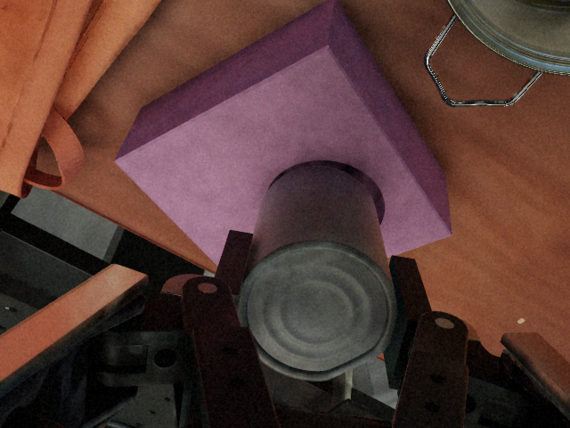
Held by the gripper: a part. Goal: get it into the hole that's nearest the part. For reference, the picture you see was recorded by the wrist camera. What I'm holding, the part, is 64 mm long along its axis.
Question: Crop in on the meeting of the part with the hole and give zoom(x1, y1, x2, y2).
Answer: zoom(170, 78, 520, 428)
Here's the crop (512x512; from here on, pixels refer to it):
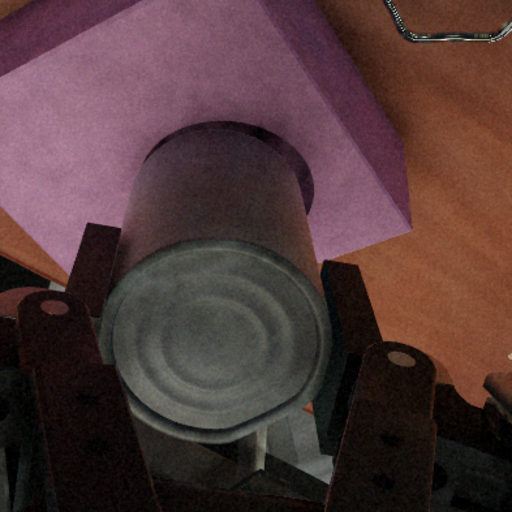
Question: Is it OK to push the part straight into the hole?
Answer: No. Tilt the part's rear end 2.5 deg left and 20.5 deg away from the camera, pivoting on its leading end. Shift the part 0.0021 m right. Then slide it straight in.
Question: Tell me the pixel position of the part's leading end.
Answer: [215, 211]
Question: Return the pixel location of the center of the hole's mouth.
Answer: [225, 190]
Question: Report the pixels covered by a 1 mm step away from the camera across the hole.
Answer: 3.0
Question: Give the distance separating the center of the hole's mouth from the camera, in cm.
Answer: 23.5 cm
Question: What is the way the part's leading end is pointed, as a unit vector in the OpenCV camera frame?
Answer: [0.05, -0.38, 0.92]
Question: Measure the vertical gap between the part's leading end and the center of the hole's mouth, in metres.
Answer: 0.0079 m
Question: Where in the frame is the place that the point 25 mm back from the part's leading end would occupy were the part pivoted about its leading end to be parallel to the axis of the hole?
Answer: [206, 286]
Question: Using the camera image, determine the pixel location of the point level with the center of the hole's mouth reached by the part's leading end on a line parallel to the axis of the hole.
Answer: [217, 189]
